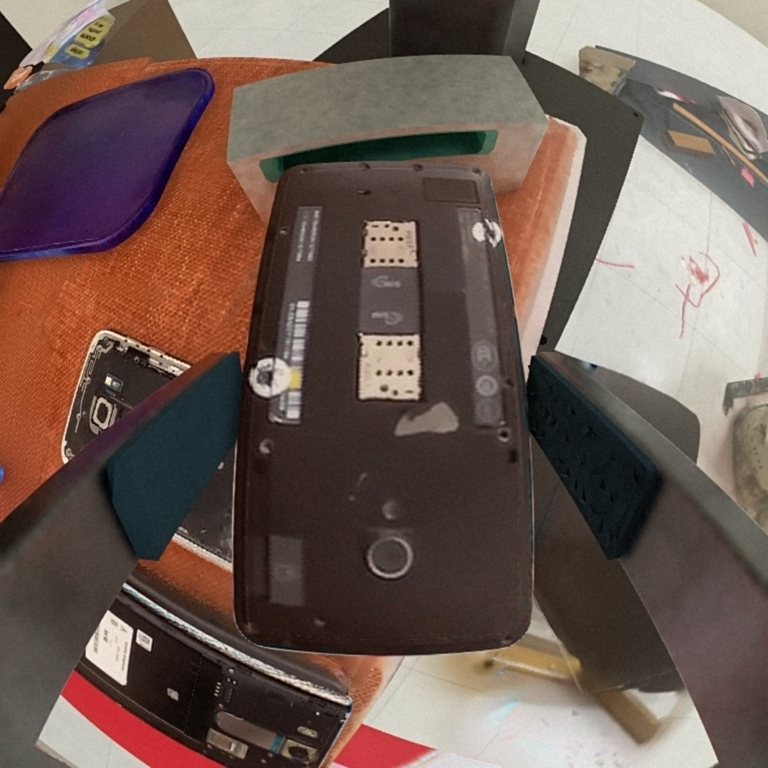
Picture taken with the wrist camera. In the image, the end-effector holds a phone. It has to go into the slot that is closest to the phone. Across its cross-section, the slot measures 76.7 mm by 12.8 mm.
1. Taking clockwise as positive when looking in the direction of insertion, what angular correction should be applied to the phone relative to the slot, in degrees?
-1.9°
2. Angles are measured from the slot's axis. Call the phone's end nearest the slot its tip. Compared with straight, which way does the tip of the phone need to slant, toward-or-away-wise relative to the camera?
Toward the camera
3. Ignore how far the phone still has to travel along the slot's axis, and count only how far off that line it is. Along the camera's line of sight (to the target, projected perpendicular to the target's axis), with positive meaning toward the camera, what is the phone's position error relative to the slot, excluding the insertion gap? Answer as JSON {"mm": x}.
{"mm": -1.8}
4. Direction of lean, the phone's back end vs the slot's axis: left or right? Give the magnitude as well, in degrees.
7.7 degrees left
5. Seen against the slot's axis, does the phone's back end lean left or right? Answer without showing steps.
Left
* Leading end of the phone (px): (384, 168)
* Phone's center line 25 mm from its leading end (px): (383, 219)
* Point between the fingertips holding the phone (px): (383, 387)
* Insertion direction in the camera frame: [-0.15, -0.98, 0.13]
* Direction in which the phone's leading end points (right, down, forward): [0.00, -0.96, 0.29]
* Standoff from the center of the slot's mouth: 7.5 mm
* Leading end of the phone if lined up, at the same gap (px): (384, 165)
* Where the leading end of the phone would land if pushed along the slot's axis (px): (380, 153)
